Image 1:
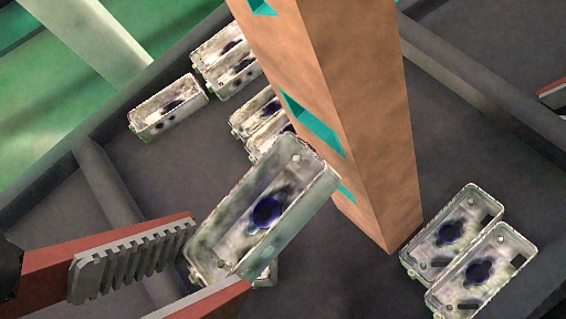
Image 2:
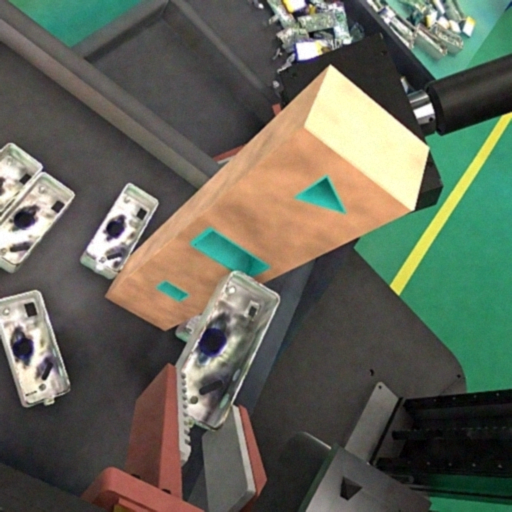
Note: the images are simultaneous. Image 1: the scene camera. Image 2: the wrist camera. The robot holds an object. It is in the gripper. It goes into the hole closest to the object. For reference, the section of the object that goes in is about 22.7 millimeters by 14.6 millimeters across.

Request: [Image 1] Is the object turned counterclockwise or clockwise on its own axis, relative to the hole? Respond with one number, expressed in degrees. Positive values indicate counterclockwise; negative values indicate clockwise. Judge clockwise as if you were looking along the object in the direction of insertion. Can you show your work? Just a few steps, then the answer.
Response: Across its leading end, its midline runs from [299, 136] to [337, 168]
Matched to the hole, that would run from [298, 134] to [338, 169]
So it's rolled about 6° counterclockwise
Answer: 6
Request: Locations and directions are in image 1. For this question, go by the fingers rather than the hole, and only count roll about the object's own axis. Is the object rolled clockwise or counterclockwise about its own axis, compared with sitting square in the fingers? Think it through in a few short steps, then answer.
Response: Across its leading end, its midline runs from [299, 136] to [337, 168]
Square in the fingers, that would run from [297, 134] to [338, 169]
So it's rolled about 9° counterclockwise
Answer: counterclockwise
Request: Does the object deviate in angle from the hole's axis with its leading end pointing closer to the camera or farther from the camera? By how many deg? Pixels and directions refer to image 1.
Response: closer, 8 degrees
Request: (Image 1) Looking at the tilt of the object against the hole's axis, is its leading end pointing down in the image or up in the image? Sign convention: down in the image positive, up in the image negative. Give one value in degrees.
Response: -4
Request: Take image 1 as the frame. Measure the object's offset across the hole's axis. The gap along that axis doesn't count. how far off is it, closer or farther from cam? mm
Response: closer, 10.4 mm
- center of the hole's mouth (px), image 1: [312, 123]
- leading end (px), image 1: [317, 151]
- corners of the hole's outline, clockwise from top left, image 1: [281, 91], [332, 131], [342, 155], [295, 116]
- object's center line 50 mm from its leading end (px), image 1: [219, 261]
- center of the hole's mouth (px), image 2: [229, 255]
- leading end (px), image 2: [253, 282]
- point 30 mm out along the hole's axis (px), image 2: [200, 318]
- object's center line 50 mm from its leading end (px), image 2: [195, 399]
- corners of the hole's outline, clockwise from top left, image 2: [193, 245], [212, 230], [266, 265], [244, 277]
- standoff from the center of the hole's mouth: 7.5 mm
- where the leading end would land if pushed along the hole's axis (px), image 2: [259, 267]
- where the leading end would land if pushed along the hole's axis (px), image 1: [333, 136]
